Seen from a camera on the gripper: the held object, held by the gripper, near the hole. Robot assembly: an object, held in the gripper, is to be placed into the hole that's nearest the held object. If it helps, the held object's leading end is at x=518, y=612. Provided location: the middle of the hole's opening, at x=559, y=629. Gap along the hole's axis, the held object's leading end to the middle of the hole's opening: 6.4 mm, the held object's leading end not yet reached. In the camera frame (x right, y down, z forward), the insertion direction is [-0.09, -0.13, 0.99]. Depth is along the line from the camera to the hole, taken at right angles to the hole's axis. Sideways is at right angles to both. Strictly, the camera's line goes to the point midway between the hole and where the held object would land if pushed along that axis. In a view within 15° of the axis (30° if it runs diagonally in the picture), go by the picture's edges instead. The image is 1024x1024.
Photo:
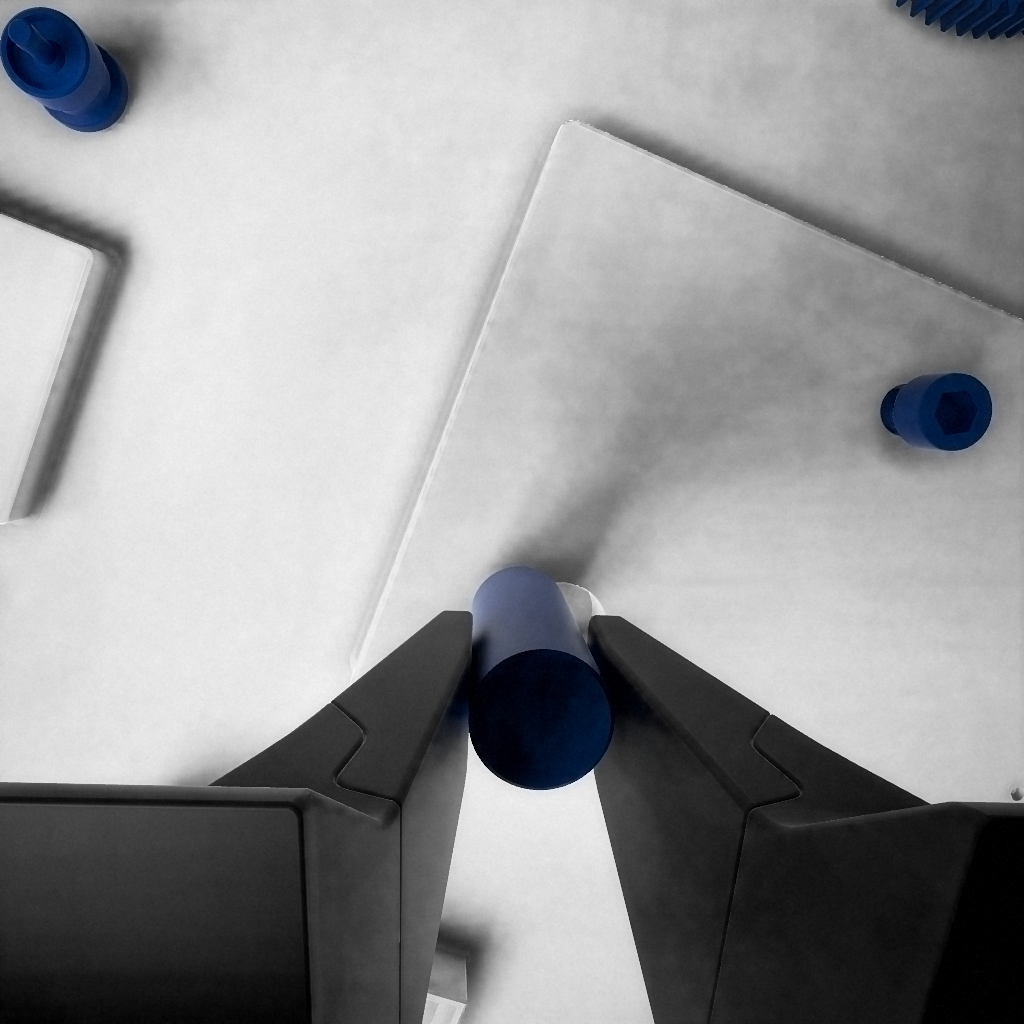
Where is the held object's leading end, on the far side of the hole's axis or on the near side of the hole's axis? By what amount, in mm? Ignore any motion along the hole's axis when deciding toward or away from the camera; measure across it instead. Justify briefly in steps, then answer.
Leading end at x=518, y=612, hole at x=559, y=629
Gap along the axis ≈ 6.4 mm
Pushed straight in, it lands at x=515, y=603
Its miss has a component of 41.5 px to the near side
Scale that way ≈ 5.46 px/mm
Offset = 41.5 / 5.46 = 7.6 mm
So: near side, 7.6 mm
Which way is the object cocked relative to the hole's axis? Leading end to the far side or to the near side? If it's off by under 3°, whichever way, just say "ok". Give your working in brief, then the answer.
If it were straight, the object would be seen about 16° from end-on
It's seen about 14° from end-on
Its back end leans 16 - 14 = 2° to the near side, so its leading end points to the far side
So: ok
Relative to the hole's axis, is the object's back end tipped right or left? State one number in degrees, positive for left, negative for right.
2
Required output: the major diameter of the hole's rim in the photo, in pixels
95 px
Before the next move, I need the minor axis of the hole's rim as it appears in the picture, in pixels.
90 px
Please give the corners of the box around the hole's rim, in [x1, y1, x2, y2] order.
[512, 582, 606, 674]
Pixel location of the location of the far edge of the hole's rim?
x=577, y=670
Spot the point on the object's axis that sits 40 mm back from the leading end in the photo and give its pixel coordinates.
x=536, y=693
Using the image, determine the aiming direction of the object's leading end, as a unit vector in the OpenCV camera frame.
[-0.04, -0.12, 0.99]
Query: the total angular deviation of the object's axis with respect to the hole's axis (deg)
3°
